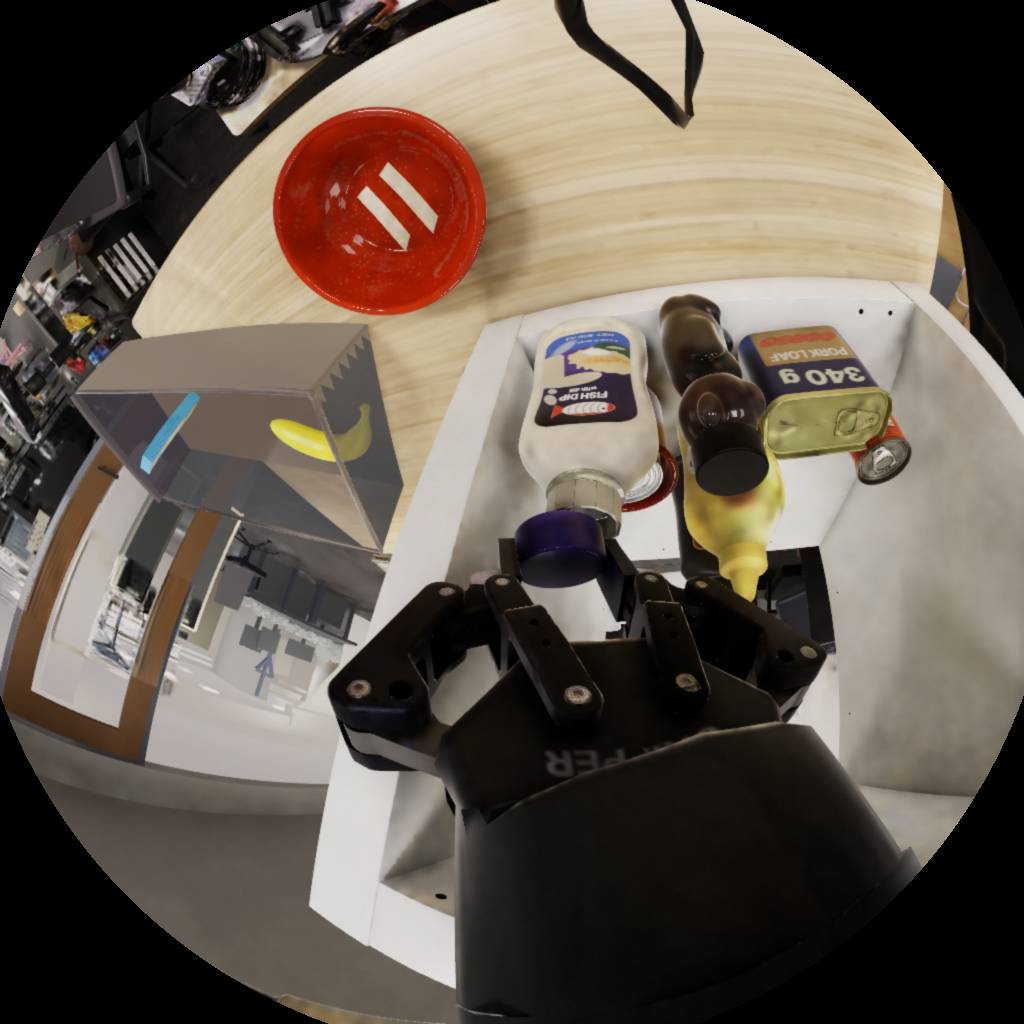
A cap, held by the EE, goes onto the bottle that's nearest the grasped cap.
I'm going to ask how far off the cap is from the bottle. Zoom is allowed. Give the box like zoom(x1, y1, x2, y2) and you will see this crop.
zoom(450, 420, 680, 650)
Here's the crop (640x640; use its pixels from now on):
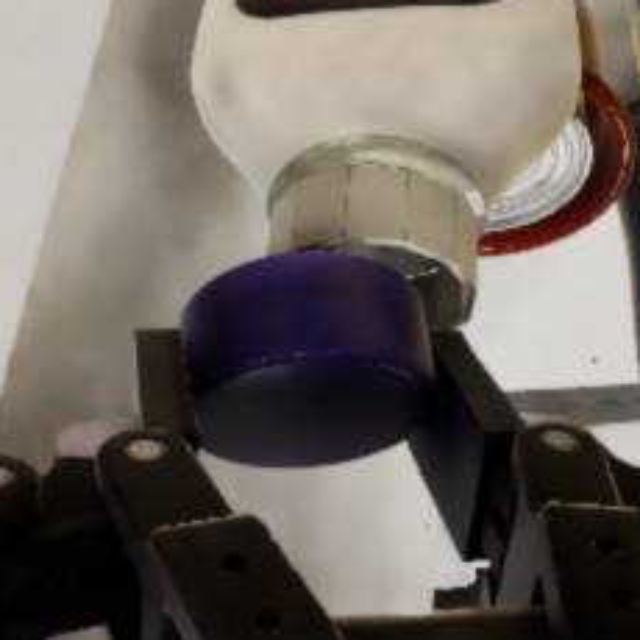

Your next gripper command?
Swing the cap's back end 11° to the left, pivoting on its leading end. Move the cap 11.2 mm to the right and 2.8 mm further from the camera. Then guide it straight on.
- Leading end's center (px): [299, 321]
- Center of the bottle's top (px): [369, 298]
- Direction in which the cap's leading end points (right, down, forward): [-0.03, -0.83, 0.56]
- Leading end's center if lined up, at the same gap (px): [366, 336]
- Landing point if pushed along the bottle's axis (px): [303, 283]
